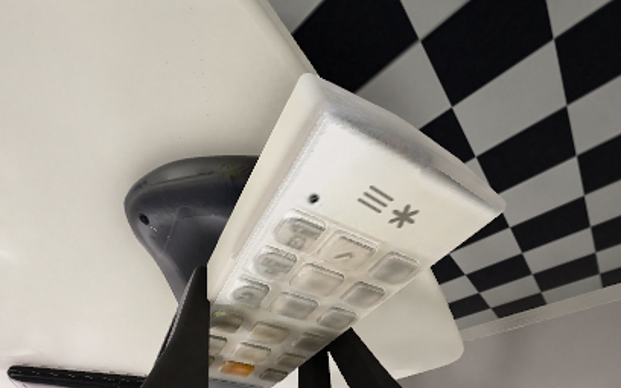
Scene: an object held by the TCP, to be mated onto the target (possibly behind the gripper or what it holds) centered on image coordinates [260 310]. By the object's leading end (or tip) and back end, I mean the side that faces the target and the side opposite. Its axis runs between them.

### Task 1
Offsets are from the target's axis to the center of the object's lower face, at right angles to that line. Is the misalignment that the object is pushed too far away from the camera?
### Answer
No
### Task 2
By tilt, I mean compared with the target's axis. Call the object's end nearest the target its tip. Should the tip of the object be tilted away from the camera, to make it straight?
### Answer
No
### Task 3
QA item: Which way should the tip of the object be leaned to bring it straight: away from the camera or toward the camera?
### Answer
The tip should be leaned 4° toward the camera.
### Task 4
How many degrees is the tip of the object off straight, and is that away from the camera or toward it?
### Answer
4°, away from the camera
